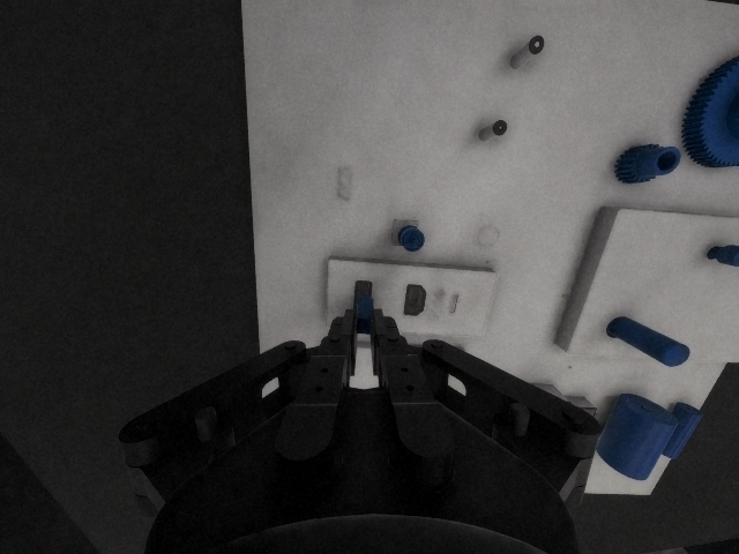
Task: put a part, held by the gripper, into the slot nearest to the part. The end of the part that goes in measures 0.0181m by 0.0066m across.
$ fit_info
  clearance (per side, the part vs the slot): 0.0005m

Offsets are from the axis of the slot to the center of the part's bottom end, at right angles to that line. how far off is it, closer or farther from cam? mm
farther, 3 mm

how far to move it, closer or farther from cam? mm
closer, 3 mm

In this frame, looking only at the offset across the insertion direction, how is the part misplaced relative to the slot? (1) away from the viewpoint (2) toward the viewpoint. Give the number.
1
